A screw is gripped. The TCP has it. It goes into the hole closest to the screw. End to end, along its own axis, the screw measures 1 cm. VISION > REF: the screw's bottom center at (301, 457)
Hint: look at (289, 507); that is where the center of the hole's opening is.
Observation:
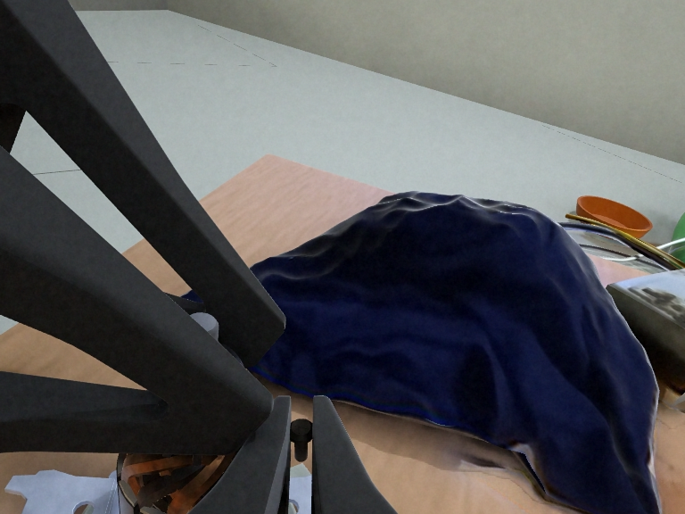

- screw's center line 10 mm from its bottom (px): (301, 426)
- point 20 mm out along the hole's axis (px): (301, 455)
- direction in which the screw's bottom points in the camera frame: [-0.04, 0.84, 0.54]
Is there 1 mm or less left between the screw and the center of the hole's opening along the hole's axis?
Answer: no
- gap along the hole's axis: 22.4 mm
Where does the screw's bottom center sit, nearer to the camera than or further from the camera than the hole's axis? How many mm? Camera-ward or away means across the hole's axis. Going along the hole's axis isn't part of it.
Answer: nearer, 2.4 mm
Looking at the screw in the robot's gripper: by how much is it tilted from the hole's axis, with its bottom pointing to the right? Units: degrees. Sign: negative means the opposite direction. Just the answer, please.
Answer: +8
